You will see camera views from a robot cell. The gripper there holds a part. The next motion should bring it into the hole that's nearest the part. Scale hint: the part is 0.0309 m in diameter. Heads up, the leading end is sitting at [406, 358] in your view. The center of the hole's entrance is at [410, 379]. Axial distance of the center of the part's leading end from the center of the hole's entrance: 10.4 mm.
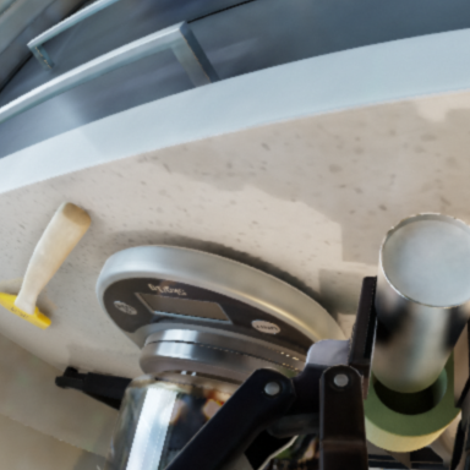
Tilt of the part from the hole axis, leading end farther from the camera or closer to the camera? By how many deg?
0°
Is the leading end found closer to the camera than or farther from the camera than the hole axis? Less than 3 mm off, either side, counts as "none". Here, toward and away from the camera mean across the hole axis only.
farther
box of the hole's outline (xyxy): [372, 344, 447, 415]
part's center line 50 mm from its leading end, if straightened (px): [422, 306]
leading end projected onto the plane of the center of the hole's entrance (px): [404, 365]
